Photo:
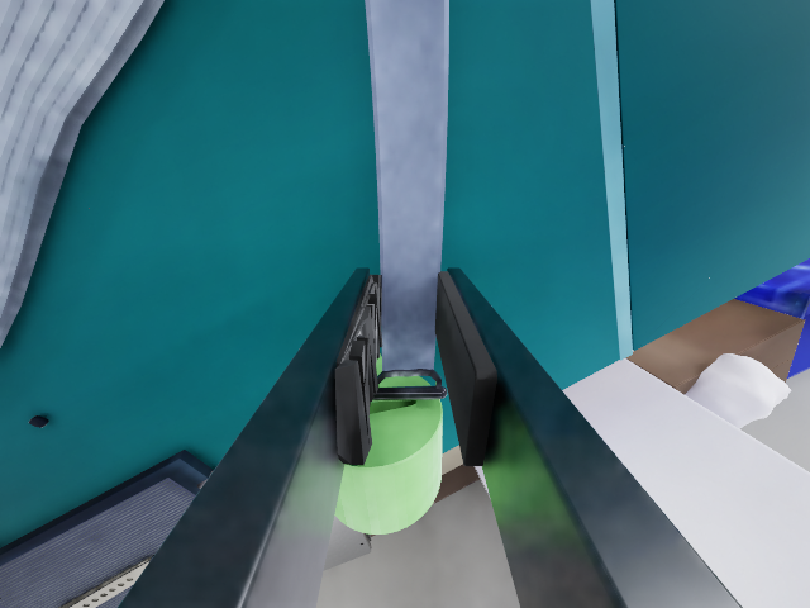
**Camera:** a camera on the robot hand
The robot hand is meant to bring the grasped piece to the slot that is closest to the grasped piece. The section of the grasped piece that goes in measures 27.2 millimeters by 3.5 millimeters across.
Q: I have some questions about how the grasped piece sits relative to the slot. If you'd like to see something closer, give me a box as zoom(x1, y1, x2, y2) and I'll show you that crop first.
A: zoom(190, 130, 600, 540)
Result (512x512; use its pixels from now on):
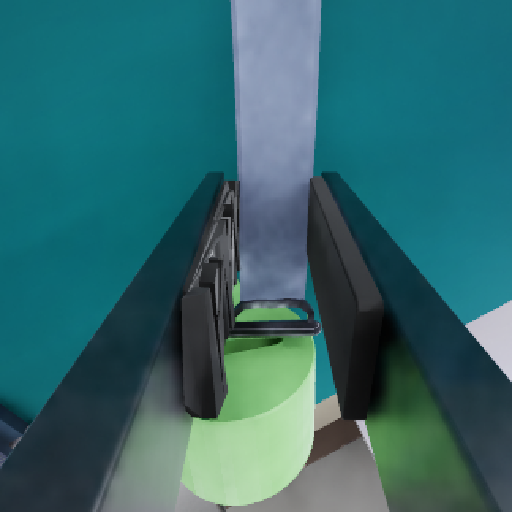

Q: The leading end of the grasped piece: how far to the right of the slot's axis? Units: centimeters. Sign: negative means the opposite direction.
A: 1.07

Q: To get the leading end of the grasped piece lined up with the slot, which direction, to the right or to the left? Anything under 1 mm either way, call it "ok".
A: Left

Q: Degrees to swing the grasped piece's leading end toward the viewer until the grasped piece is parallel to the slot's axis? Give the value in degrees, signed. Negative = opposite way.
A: -1

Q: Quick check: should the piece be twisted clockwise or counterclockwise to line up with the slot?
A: counterclockwise

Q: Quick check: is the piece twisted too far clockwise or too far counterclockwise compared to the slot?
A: clockwise

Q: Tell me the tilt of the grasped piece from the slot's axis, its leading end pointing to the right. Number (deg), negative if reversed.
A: 0

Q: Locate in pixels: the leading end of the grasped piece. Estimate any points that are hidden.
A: (271, 335)

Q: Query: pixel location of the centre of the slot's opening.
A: (233, 346)

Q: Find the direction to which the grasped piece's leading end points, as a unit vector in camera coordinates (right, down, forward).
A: [0.04, 0.91, 0.40]

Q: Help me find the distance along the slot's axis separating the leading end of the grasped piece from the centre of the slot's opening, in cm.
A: 0.30 cm

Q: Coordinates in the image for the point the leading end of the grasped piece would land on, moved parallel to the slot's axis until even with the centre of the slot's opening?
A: (271, 344)

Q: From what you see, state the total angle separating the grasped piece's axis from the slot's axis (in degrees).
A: 1°
